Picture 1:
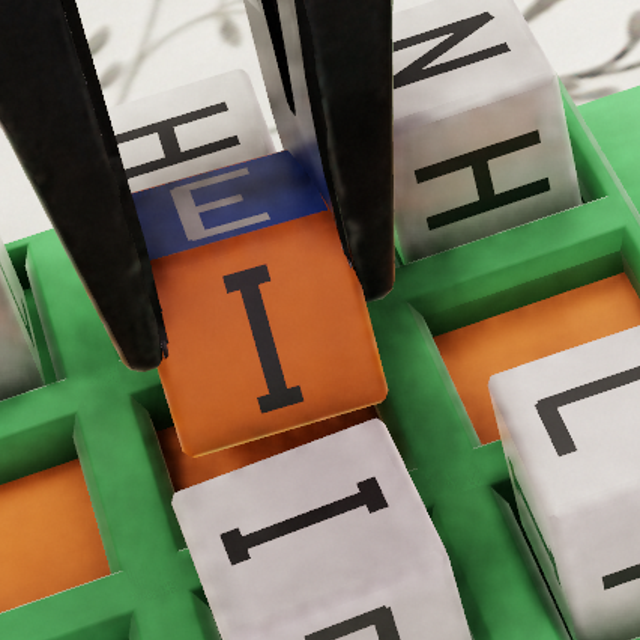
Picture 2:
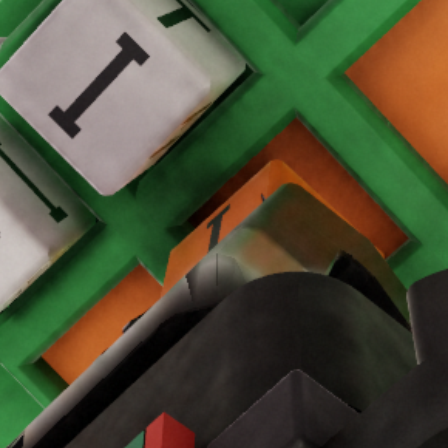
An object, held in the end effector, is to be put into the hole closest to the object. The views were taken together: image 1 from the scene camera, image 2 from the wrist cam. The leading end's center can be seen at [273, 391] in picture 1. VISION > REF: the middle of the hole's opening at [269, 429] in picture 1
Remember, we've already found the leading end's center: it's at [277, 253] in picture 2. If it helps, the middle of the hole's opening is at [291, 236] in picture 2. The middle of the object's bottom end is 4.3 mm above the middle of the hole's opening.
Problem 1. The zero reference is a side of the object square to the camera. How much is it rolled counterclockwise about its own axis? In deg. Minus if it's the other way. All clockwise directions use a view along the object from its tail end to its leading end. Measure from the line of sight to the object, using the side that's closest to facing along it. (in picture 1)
2
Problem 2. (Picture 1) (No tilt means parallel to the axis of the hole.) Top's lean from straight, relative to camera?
15° away from the camera.
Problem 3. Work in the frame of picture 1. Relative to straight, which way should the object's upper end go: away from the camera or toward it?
Its upper end should go toward the camera.
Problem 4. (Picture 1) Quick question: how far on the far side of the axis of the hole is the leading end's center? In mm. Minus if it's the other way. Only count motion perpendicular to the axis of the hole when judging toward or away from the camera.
0
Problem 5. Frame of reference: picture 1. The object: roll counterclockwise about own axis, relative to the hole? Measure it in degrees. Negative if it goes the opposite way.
0
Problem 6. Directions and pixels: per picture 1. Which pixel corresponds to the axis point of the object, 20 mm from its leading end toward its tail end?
[220, 203]
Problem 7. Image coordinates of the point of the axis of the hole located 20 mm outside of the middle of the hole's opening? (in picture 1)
[217, 275]
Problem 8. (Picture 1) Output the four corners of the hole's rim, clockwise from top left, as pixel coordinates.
[131, 394], [352, 319], [414, 466], [179, 547]
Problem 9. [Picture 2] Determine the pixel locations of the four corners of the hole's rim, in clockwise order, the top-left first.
[166, 228], [293, 109], [419, 244], [289, 358]
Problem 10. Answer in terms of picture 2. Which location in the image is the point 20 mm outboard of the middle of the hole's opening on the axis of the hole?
[258, 279]
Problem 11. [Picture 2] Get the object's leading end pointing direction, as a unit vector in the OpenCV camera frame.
[0.01, -0.46, 0.89]
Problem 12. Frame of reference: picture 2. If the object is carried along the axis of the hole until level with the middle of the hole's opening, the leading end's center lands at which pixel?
[284, 245]
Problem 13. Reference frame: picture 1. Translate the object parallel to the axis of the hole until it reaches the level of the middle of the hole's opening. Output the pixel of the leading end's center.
[283, 422]
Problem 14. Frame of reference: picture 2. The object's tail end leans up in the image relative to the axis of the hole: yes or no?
no
